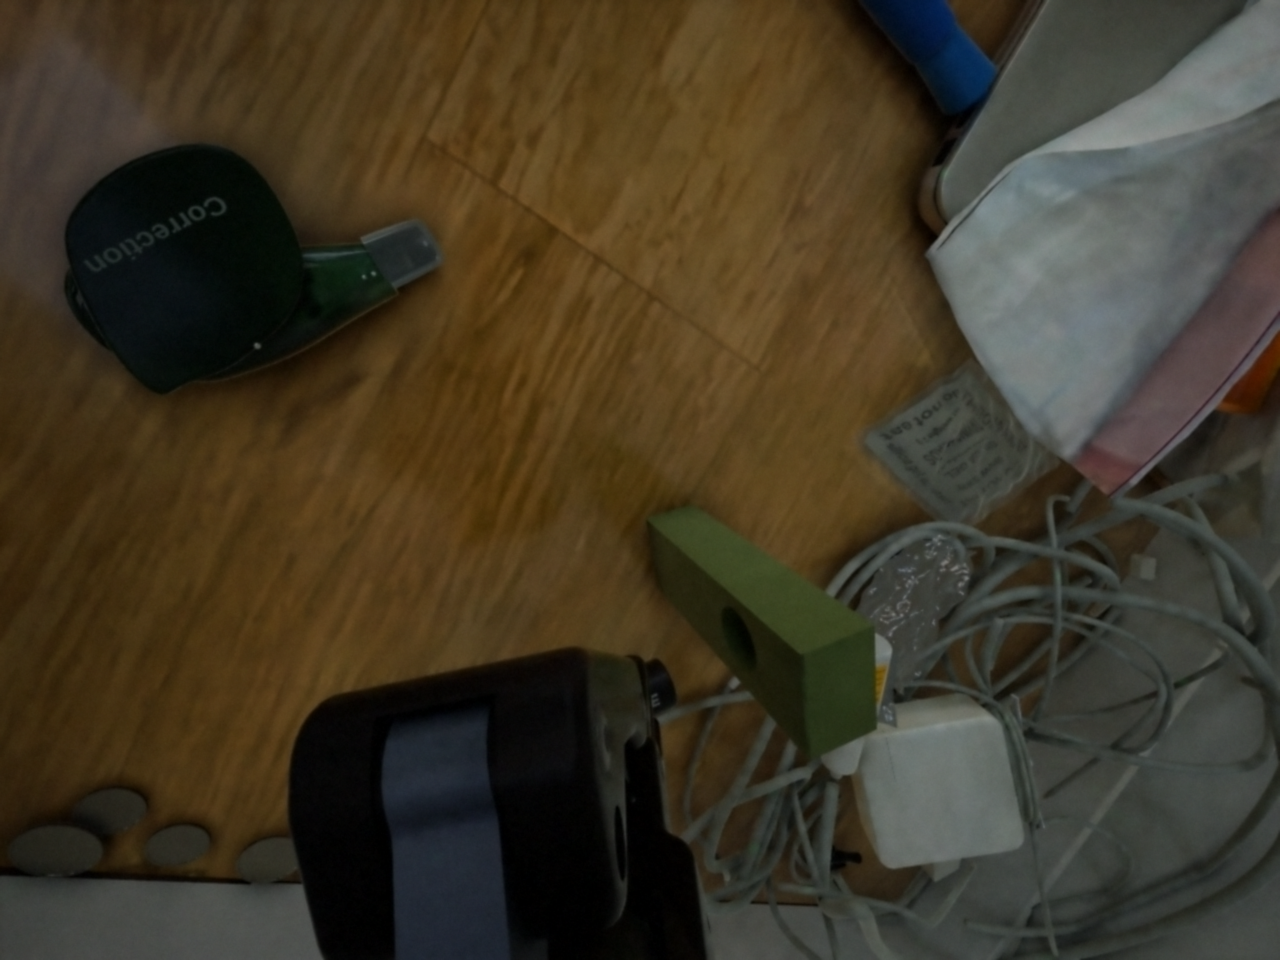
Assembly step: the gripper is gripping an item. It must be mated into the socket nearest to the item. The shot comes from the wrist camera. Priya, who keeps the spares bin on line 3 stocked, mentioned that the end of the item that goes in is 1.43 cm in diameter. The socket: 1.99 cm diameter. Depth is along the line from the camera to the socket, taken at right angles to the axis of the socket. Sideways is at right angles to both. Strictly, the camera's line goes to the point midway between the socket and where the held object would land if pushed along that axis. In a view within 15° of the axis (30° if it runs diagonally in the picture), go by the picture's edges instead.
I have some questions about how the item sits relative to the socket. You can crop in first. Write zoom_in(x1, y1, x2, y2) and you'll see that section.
zoom_in(590, 560, 780, 750)
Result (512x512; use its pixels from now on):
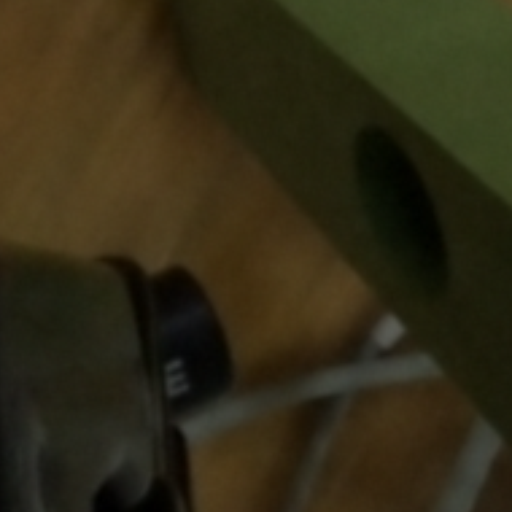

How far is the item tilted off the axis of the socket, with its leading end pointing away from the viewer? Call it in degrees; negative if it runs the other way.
2

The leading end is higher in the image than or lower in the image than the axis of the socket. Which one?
Lower

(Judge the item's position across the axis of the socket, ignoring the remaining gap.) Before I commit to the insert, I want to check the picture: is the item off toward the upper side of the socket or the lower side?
It's off toward the lower side in the picture.

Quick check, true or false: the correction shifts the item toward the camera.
True

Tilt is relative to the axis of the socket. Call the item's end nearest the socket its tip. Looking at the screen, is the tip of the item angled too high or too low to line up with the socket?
Too high

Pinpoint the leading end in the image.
(205, 327)

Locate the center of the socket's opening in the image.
(399, 213)

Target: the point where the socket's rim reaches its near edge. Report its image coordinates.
(431, 200)

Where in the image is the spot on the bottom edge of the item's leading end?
(233, 394)

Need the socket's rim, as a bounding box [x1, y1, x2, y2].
[354, 124, 449, 305]

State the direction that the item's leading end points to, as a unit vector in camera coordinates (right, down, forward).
[0.90, -0.29, 0.33]

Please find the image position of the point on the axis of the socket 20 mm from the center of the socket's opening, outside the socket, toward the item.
(231, 277)

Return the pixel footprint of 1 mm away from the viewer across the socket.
3.3

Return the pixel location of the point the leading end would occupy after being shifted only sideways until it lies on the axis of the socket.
(200, 288)

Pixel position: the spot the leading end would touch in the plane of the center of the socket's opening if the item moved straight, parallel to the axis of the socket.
(400, 251)
